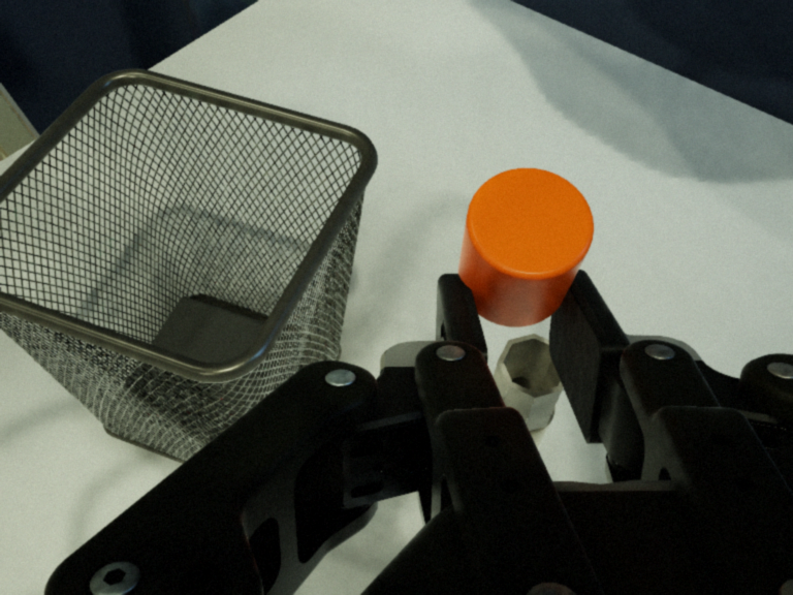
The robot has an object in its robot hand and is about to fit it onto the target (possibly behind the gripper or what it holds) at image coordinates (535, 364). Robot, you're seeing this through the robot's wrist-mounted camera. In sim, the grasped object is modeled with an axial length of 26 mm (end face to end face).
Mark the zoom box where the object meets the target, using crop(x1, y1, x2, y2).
crop(310, 100, 660, 450)
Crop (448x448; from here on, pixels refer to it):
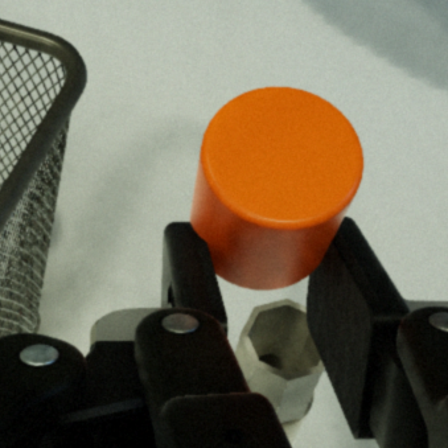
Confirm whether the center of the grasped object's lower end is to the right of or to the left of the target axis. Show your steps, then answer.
Leading end at (259, 227), target at (288, 338)
Gap along the axis ≈ 35.9 mm
Pushed straight on, it lands at (232, 333)
Its miss has a component of 54.6 px left
Scale that way ≈ 4.98 px/mm
Offset = 54.6 / 4.98 = 11.0 mm
=> Left
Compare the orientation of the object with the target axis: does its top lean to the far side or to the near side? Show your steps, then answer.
If it were straight, the object would be seen about 38° from end-on
It's seen about 26° from end-on
Its top leans 38 - 26 = 12° to the near side, so its leading end points to the far side
=> Near side
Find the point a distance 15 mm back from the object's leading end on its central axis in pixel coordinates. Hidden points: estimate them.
(271, 188)
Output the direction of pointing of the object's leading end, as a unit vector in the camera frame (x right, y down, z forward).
[0.01, 0.39, 0.92]
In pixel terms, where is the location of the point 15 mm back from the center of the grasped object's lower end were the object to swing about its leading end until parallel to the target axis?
(272, 171)
